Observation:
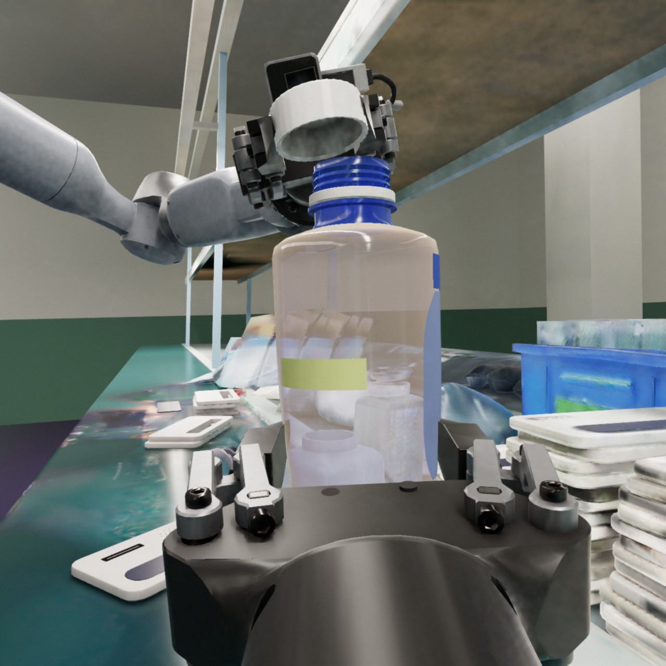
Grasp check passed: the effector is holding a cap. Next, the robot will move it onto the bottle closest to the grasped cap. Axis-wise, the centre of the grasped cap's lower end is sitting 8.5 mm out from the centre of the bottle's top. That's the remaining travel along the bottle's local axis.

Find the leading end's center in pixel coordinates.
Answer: (322, 141)
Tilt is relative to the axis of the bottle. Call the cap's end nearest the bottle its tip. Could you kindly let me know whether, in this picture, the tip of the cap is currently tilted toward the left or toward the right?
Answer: The tip is tilted toward the right.
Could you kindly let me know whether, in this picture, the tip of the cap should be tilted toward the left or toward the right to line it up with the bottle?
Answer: The tip should be tilted toward the left.
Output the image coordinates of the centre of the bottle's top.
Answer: (351, 166)
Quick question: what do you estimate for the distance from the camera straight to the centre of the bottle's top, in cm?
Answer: 22.9 cm
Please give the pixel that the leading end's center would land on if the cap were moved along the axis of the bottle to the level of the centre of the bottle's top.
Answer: (323, 162)
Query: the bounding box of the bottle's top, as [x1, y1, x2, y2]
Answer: [313, 155, 388, 176]
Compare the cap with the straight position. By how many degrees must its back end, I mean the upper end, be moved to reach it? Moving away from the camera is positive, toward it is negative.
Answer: -5.8°
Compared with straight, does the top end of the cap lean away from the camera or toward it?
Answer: away
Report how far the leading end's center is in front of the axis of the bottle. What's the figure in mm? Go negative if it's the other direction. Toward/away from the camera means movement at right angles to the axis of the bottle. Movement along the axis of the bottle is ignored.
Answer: 7
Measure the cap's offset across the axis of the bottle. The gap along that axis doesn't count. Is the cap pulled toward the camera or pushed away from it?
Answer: pulled
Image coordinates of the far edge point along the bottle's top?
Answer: (350, 176)
